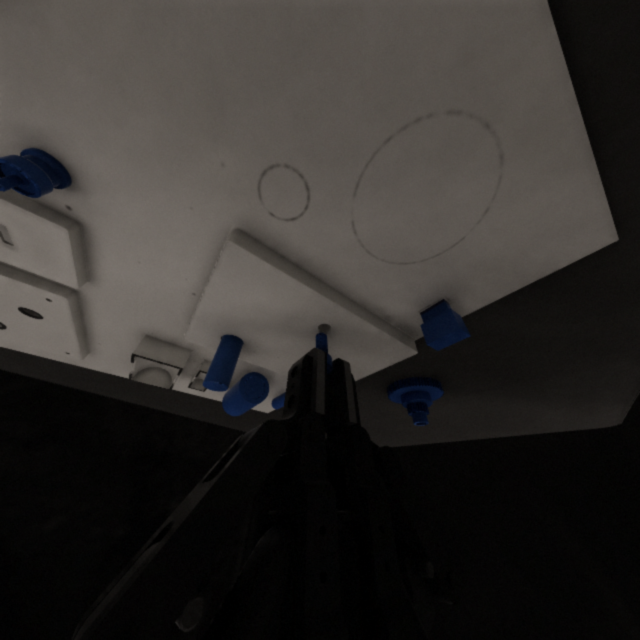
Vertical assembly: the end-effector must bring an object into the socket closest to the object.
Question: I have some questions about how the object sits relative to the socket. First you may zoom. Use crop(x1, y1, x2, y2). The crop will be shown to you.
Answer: crop(290, 300, 390, 400)
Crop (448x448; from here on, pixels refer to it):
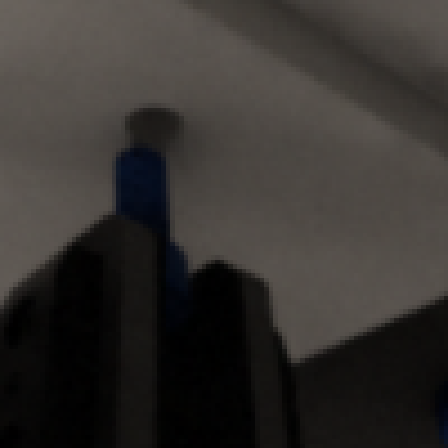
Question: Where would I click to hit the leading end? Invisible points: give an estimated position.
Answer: (140, 163)
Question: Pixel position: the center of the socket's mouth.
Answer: (155, 126)
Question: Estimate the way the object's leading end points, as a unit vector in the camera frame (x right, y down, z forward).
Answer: [-0.03, -0.63, 0.77]
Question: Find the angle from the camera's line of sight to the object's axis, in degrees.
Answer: 43.8°
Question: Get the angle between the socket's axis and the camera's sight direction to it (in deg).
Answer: 51.7°
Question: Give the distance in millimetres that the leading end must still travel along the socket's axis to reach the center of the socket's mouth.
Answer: 1.7 mm
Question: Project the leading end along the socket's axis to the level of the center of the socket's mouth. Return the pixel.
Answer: (140, 154)
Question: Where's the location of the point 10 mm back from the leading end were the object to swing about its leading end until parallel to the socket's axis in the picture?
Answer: (137, 216)
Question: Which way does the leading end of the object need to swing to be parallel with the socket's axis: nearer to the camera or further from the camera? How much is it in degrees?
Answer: nearer, 10.4°
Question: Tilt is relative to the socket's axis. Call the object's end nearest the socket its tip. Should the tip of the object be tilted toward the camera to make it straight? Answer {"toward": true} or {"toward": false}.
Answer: {"toward": true}
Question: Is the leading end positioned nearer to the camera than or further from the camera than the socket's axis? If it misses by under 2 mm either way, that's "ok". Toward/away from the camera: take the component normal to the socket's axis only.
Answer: further
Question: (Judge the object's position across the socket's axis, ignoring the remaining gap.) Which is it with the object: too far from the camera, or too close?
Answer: Too far from the camera, 7.5 mm.
